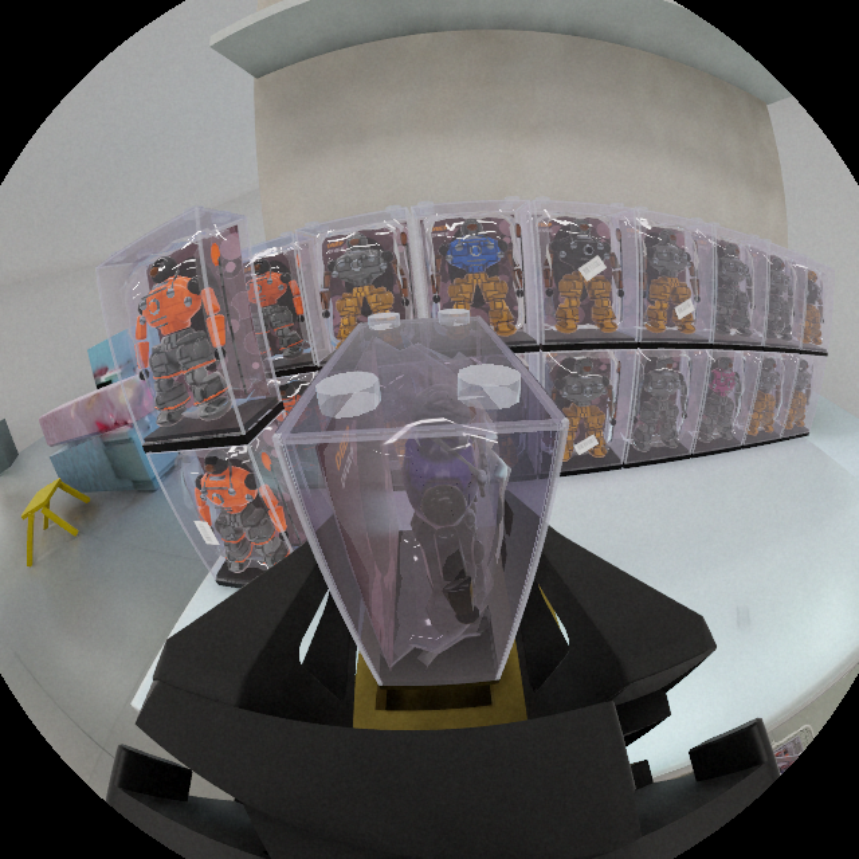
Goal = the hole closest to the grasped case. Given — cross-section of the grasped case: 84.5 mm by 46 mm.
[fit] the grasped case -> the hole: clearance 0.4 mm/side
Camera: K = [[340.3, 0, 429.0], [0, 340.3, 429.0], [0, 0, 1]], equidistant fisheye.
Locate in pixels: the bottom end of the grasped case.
[435, 603]
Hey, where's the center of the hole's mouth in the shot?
[432, 624]
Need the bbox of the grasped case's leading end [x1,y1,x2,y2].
[380, 535, 498, 689]
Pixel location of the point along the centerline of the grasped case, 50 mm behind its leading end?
[430, 530]
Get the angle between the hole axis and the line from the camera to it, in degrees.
32°
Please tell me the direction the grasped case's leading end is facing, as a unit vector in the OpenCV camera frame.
[0.05, 0.87, 0.49]
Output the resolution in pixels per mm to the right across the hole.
2.2
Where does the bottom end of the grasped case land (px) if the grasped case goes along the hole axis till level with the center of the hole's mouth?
[437, 611]
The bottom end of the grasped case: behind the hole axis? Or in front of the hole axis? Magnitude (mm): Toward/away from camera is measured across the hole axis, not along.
Behind, 7 mm
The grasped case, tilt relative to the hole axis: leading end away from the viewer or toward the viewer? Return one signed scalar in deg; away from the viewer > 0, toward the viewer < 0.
5
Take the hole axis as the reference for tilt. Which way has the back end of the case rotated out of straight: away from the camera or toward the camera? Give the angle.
Toward the camera, 5°
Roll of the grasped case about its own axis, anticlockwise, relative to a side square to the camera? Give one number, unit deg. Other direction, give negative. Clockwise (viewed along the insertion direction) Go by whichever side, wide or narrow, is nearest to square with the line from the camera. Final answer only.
-1
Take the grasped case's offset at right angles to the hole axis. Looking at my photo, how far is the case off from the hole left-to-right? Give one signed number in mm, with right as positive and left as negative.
+3 mm
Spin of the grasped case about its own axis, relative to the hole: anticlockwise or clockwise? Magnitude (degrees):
Anticlockwise, 1°
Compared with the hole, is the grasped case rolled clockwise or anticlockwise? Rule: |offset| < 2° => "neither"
neither
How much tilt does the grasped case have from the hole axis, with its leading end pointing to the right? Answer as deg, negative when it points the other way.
-3
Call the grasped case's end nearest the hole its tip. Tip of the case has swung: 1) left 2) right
1
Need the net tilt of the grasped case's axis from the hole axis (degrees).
5°
